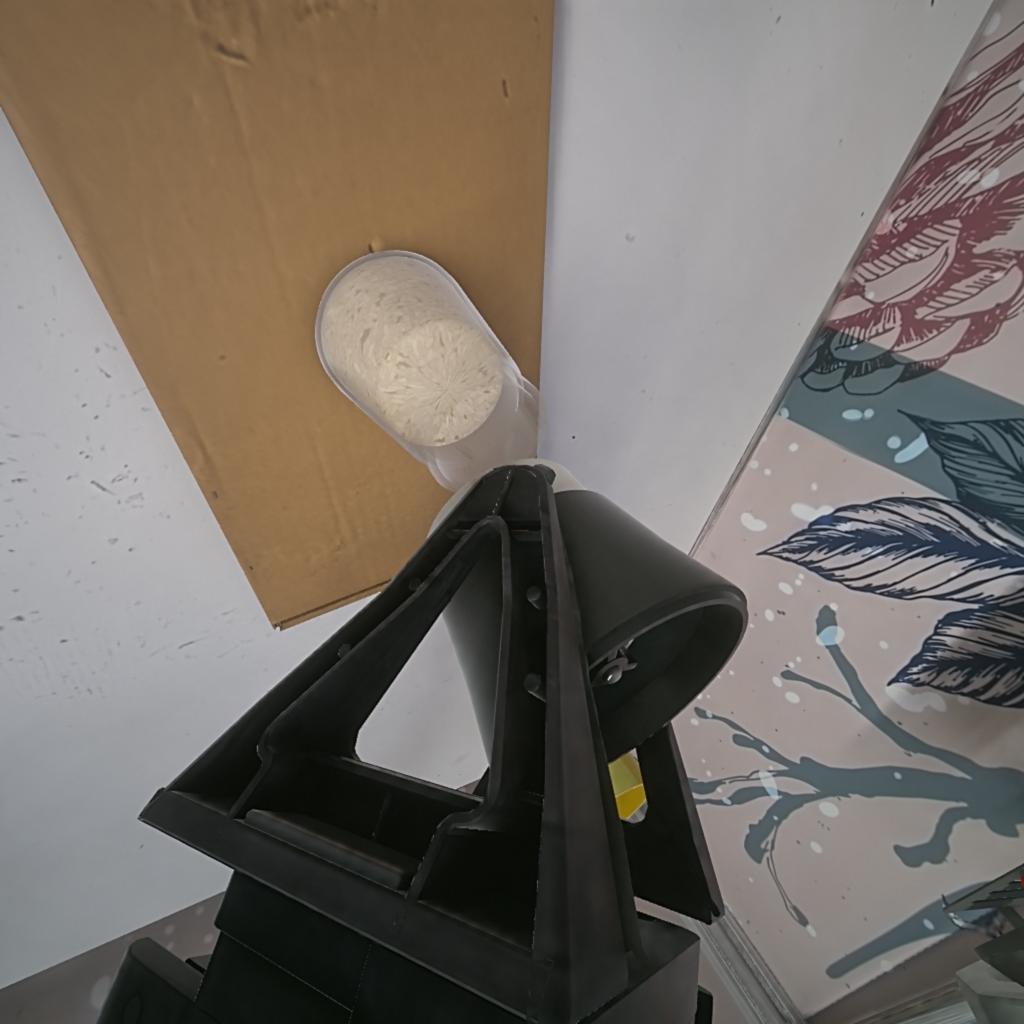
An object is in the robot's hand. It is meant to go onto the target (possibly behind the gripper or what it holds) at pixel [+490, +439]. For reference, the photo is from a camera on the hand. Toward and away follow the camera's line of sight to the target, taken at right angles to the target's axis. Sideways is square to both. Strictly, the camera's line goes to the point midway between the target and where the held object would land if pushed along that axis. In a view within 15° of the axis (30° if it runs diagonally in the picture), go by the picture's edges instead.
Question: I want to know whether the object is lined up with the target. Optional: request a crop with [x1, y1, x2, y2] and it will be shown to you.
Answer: [190, 360, 690, 860]
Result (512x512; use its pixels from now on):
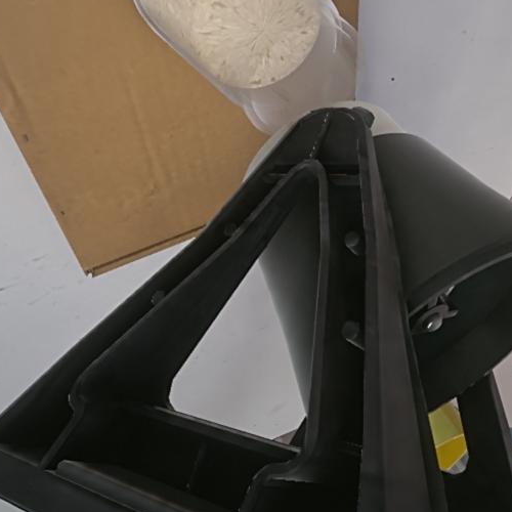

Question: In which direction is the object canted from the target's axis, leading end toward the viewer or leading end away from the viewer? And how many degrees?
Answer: toward, 1°

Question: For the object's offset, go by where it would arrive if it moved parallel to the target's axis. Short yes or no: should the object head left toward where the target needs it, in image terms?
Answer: No

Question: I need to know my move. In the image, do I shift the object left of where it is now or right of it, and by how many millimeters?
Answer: Right of it, 13.3 mm

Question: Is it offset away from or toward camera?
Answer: Away

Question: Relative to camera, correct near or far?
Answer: Near

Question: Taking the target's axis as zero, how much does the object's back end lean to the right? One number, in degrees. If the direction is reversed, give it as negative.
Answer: -1

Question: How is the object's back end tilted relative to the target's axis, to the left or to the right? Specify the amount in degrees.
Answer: left, 1°
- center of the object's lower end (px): (322, 174)
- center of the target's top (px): (307, 81)
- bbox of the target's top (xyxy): [243, 16, 366, 138]
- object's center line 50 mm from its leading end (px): (436, 328)
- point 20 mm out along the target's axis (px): (341, 119)
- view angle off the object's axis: 52°
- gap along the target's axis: 26.7 mm
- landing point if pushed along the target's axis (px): (279, 119)
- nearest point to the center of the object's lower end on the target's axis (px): (354, 133)
